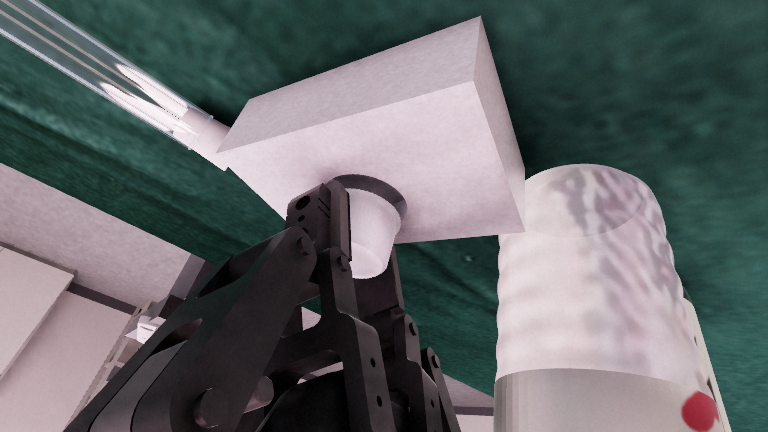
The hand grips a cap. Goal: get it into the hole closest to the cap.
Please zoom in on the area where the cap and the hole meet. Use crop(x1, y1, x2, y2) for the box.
crop(270, 120, 420, 270)
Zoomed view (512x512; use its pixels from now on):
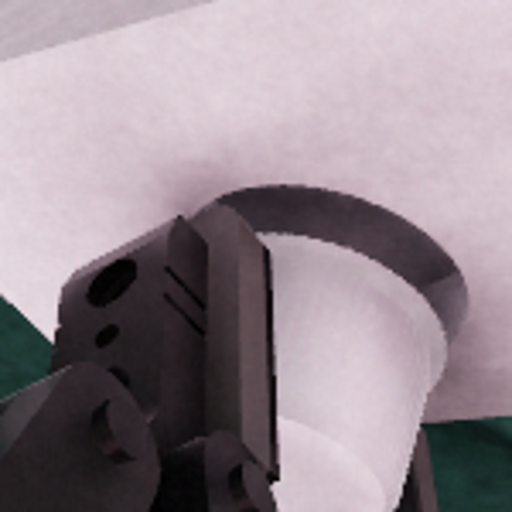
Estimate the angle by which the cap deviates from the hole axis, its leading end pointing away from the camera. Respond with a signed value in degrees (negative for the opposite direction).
1
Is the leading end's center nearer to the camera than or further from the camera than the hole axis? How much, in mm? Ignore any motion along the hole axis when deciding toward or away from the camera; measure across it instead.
Further, 6 mm
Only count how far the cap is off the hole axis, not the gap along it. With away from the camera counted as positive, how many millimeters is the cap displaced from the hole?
6 mm
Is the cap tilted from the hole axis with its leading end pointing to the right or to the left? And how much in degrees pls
Right, 1°
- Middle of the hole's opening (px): (323, 284)
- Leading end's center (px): (309, 326)
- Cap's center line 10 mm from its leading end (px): (288, 392)
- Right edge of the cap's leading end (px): (443, 367)
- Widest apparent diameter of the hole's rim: 296 px
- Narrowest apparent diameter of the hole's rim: 171 px
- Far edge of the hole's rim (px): (301, 359)
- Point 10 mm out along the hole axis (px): (304, 351)
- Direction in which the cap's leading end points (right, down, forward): [0.21, -0.79, 0.58]
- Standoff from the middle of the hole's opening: 3 mm
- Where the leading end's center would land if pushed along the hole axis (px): (314, 309)
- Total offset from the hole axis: 6 mm
